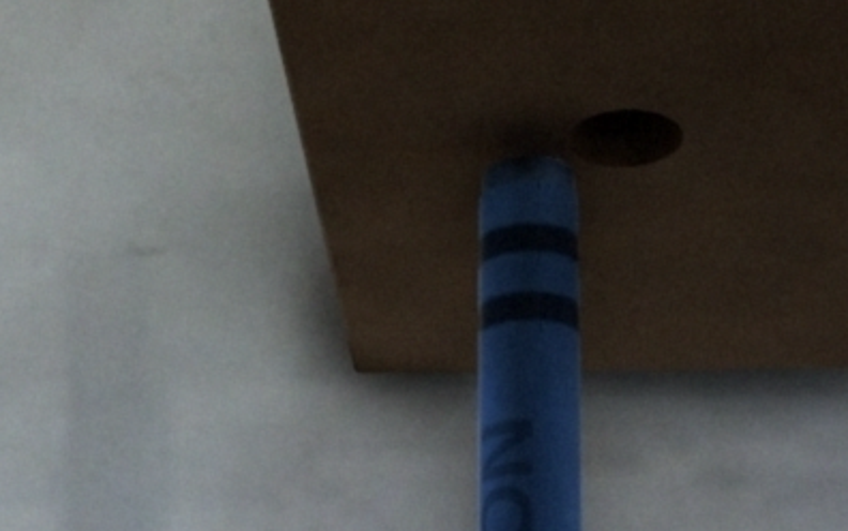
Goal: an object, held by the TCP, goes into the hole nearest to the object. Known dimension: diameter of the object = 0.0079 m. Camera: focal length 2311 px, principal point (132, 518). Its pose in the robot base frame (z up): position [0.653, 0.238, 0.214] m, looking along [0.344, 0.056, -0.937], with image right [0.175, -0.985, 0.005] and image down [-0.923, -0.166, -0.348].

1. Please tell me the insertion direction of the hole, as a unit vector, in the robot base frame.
[0.99, 0.11, 0.00]

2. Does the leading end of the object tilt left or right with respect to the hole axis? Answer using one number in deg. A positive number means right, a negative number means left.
-0.8

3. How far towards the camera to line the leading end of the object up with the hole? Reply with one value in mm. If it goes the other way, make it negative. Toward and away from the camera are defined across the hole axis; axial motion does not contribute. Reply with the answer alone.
0.0

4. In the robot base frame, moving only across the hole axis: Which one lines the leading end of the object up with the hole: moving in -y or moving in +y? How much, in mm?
-y, 7.5 mm

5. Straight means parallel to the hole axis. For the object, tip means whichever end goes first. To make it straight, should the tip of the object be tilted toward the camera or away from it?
The tip should be tilted 3.9° away from the camera.

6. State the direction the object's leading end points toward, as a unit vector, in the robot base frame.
[0.99, 0.13, 0.06]

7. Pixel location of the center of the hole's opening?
(625, 139)

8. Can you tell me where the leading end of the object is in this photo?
(528, 172)

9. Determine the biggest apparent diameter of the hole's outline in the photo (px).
116 px

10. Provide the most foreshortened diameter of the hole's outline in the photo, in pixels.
57 px

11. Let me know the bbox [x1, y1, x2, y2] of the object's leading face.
[482, 152, 574, 191]

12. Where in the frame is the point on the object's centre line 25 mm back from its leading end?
(529, 465)

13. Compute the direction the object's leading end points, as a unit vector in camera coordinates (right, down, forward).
[0.04, -0.96, 0.29]

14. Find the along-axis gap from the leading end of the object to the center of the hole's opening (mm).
2.8 mm

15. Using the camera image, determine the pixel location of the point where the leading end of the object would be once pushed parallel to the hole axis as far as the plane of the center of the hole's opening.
(528, 141)

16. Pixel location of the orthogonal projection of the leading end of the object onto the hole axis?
(625, 170)
